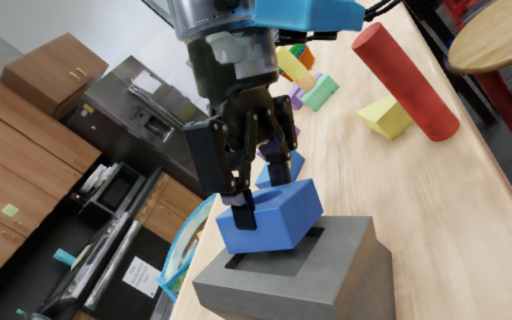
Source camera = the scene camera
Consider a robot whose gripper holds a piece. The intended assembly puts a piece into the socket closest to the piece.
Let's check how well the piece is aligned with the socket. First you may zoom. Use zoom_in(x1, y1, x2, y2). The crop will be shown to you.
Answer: zoom_in(190, 120, 390, 320)
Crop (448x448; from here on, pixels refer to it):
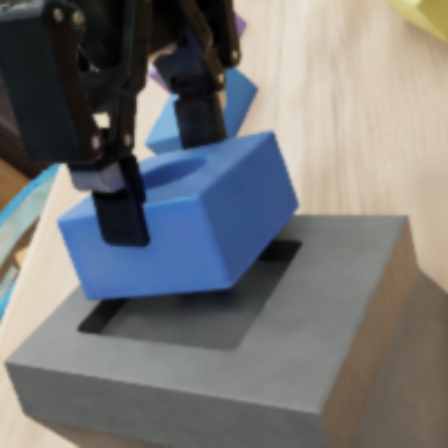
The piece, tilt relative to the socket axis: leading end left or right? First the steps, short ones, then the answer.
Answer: Leading end at (195, 252)
30 mm back along its center line: (172, 190)
If it were straight, that would be at (178, 192)
The difference has a component of 5.1 px left
At about 2.3 px/mm, that's 5.1 / 2.3 = 2.2 mm
Its back end leans asin(2.2 / 30) = 4° that way, so its leading end points right
Answer: Right
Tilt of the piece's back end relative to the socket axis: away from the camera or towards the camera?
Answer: Away
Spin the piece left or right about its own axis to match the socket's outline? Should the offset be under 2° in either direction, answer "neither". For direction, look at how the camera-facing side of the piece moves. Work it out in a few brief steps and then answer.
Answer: Across its leading end, its midline runs from (129, 260) to (271, 243)
Matched to the socket, that would run from (129, 260) to (271, 243)
So it's rolled about 0°
Answer: neither
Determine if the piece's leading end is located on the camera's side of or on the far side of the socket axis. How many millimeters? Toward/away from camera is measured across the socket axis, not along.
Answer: Far side, 8.3 mm
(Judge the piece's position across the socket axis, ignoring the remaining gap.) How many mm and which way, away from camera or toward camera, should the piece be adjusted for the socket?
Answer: 8.3 mm toward the camera.
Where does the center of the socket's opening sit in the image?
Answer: (191, 285)
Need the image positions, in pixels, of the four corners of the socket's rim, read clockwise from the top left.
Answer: (160, 236), (305, 240), (235, 352), (72, 332)
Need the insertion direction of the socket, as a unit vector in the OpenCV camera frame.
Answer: [0.27, 0.92, 0.27]
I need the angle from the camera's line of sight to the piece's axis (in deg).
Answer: 71°
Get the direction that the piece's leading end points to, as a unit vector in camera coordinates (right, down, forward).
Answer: [0.35, 0.93, 0.12]
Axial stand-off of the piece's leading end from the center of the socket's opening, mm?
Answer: 10.1 mm
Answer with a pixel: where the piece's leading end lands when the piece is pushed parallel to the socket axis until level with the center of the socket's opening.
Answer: (201, 272)
